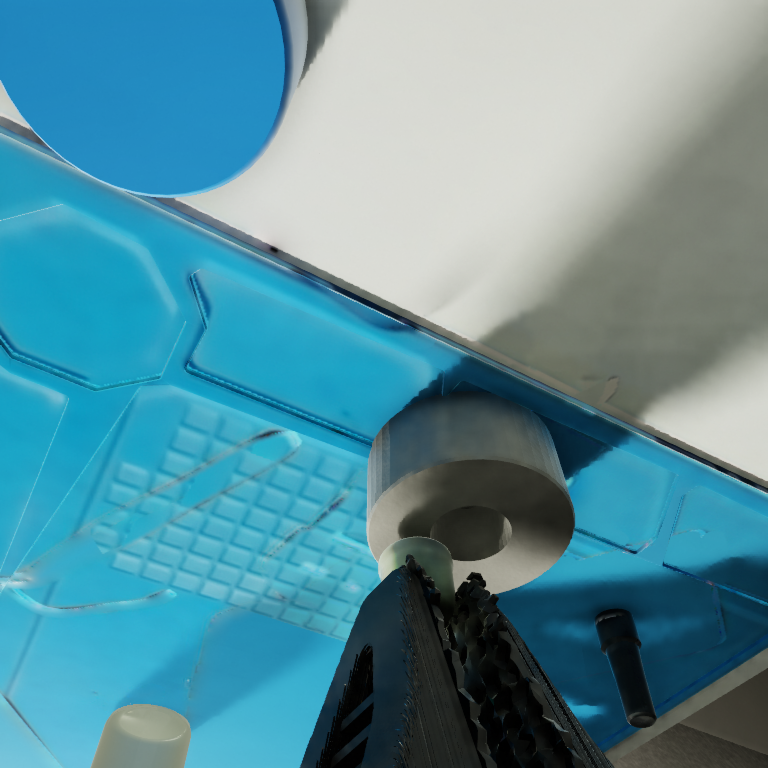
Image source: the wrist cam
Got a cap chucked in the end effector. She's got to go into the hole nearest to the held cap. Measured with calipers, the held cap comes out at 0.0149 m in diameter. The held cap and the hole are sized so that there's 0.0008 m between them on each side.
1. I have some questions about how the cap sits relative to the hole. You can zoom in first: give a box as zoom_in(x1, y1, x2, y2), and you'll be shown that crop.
zoom_in(260, 340, 630, 710)
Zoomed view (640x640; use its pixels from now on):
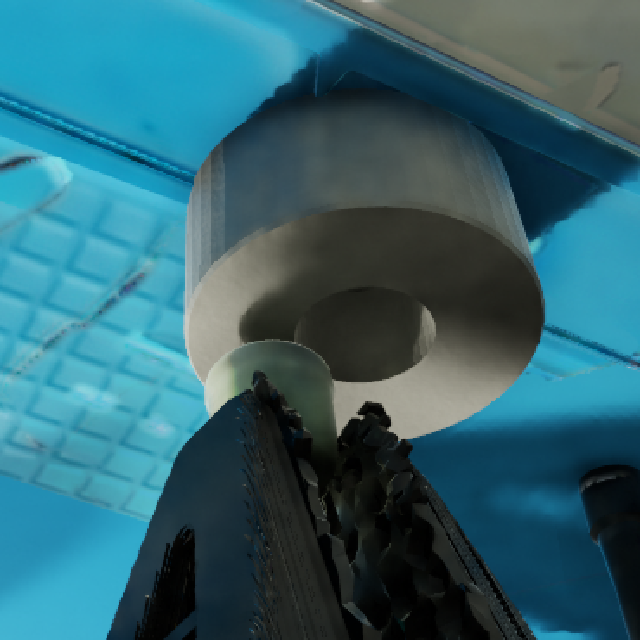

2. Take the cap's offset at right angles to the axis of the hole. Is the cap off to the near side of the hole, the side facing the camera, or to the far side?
far

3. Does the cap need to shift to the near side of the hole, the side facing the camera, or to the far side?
near

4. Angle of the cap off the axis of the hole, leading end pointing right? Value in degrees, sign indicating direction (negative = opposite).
-2.6

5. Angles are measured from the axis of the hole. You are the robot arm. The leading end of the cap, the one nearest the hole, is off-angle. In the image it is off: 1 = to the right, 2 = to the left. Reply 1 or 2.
2

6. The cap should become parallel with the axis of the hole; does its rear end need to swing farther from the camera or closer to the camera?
farther

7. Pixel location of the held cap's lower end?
[268, 386]

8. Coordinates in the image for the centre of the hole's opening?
[364, 336]

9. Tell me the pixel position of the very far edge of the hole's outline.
[367, 382]

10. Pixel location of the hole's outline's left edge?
[293, 342]

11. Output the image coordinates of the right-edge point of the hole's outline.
[436, 330]

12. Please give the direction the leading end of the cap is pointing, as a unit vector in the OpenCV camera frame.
[-0.04, -0.53, 0.85]

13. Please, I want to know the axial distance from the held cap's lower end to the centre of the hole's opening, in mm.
4.6
